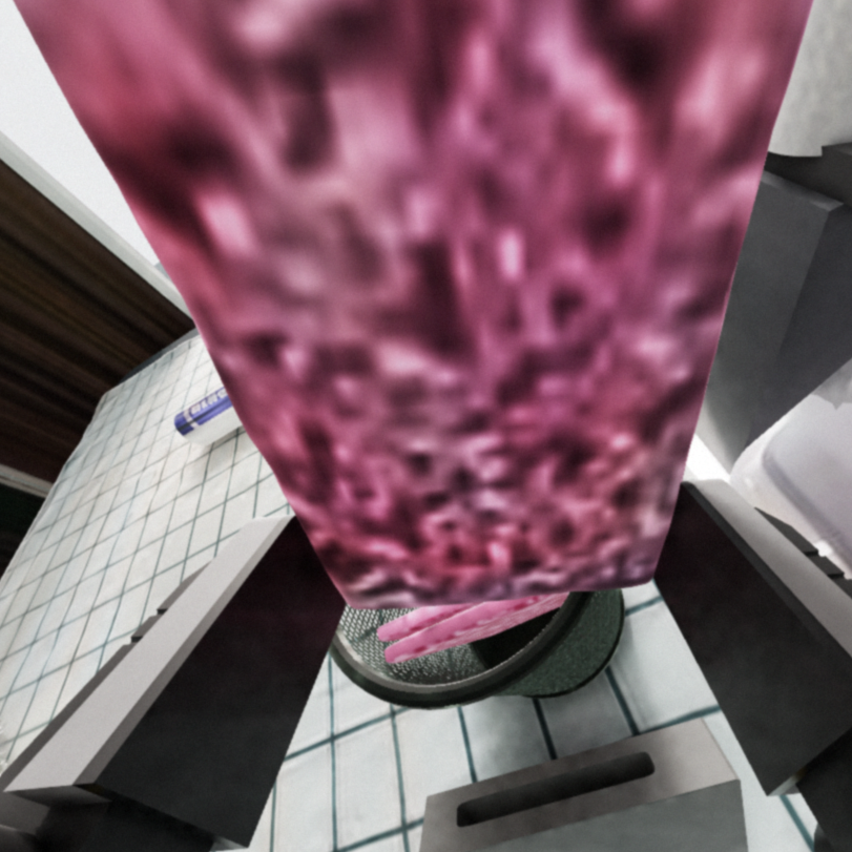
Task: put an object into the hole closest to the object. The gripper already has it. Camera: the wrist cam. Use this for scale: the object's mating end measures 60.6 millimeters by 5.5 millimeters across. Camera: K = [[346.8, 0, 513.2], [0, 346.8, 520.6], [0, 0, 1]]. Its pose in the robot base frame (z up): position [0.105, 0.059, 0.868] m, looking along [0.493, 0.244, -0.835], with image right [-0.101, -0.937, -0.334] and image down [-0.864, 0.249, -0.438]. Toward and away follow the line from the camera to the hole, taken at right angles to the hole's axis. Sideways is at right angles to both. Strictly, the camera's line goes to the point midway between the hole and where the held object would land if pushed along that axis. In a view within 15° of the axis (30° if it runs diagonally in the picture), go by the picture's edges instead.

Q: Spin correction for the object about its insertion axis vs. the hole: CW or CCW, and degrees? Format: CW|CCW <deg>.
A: CCW 3
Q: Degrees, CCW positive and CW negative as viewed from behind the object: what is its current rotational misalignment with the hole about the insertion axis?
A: -3°
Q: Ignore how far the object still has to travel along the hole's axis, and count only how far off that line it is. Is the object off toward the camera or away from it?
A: toward
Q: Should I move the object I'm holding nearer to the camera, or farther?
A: I should move it farther.
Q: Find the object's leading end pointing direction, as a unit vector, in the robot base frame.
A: [-0.40, 0.28, -0.87]
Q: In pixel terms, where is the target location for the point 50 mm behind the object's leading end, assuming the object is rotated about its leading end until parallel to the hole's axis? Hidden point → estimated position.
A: [379, 321]
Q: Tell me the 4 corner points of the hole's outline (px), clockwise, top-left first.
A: [457, 803], [647, 749], [657, 773], [455, 829]
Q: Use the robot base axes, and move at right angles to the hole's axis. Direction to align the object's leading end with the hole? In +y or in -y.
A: +y
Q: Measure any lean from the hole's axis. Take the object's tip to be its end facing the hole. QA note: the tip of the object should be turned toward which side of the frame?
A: Right
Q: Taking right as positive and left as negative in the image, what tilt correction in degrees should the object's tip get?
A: 10°
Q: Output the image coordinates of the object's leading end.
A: [503, 594]
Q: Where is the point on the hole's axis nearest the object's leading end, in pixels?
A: [450, 603]
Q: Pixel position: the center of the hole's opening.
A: [552, 789]
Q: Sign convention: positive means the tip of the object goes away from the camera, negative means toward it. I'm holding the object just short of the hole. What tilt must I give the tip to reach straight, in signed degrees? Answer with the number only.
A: -16
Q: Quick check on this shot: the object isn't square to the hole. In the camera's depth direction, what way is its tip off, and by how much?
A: Away from the camera, 16°
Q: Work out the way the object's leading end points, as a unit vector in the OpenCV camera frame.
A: [0.07, 0.80, 0.60]
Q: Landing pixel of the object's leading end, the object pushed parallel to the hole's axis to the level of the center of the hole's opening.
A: [592, 789]
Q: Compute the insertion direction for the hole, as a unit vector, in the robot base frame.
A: [-0.56, 0.00, -0.83]
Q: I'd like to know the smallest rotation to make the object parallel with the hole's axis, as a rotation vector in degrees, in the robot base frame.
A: [-14, 9, 9]
